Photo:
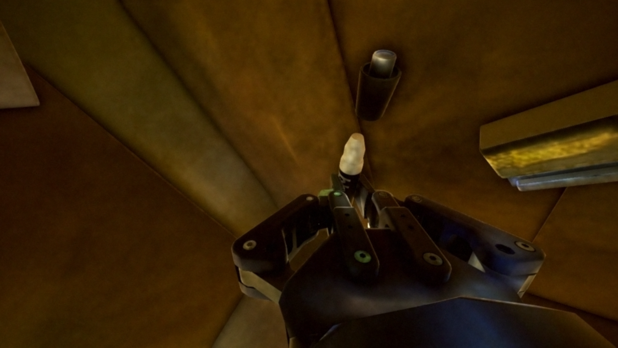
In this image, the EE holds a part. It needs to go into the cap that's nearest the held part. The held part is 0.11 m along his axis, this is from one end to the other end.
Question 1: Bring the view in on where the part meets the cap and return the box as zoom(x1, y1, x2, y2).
zoom(300, 80, 420, 200)
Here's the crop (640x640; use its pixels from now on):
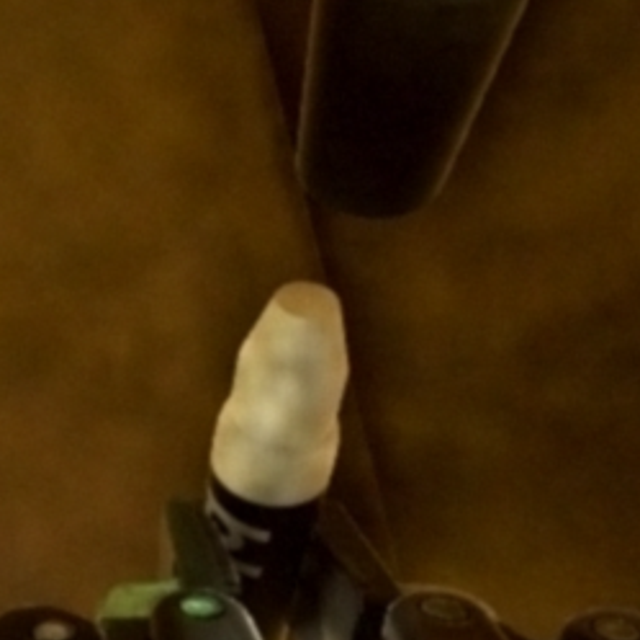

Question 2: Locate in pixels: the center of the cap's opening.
(367, 173)

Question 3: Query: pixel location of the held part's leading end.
(307, 300)

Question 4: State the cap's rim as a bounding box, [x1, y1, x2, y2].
[298, 133, 437, 216]

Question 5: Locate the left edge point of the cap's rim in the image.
(299, 160)

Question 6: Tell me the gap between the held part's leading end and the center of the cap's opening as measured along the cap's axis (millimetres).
21.4 mm

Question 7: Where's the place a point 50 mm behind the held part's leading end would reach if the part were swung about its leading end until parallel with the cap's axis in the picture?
(249, 531)

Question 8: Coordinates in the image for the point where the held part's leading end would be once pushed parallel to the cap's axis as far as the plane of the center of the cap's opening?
(344, 151)

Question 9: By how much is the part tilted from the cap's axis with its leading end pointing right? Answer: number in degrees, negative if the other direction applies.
-1.1

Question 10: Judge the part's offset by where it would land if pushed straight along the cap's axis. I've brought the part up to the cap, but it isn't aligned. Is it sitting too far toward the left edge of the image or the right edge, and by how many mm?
The left edge, 3.0 mm

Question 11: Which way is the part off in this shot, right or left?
It's off to the left.

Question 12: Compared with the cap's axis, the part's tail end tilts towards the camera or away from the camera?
Towards

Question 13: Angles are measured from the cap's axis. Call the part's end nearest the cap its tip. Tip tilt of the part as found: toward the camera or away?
As found, the tip is tilted 6.5° away from the camera.

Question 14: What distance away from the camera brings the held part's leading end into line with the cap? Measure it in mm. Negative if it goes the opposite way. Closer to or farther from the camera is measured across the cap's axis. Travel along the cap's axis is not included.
-3.2

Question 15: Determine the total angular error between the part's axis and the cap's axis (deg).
6.6°
